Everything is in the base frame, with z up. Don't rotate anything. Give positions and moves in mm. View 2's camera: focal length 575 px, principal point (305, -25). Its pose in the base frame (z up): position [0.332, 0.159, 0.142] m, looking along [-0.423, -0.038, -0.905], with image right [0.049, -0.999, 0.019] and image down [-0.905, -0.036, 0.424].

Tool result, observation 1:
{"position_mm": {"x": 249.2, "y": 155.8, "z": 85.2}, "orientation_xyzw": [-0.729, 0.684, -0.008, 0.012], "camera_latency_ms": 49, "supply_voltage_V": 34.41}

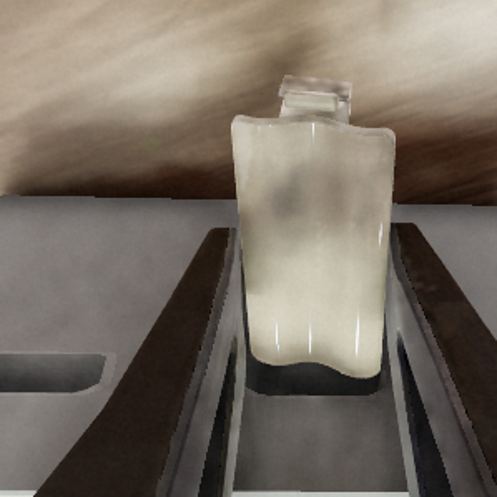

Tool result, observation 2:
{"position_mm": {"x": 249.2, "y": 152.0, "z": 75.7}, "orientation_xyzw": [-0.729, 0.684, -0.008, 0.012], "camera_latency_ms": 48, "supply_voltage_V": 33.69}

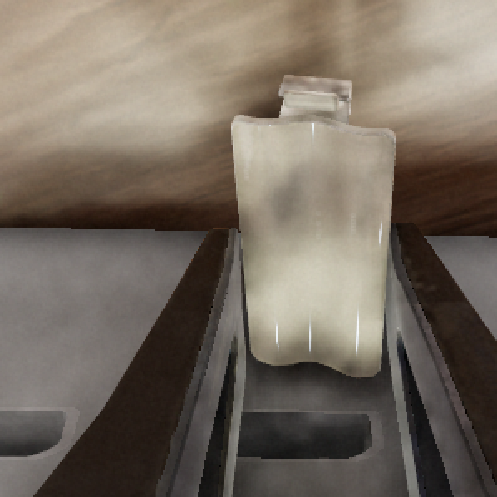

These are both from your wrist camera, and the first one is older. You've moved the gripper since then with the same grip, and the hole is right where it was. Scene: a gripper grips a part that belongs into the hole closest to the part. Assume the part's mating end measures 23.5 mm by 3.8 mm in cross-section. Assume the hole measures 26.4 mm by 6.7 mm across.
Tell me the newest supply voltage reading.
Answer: 33.69 V

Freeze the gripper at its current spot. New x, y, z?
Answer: {"x": 249.2, "y": 152.0, "z": 75.7}
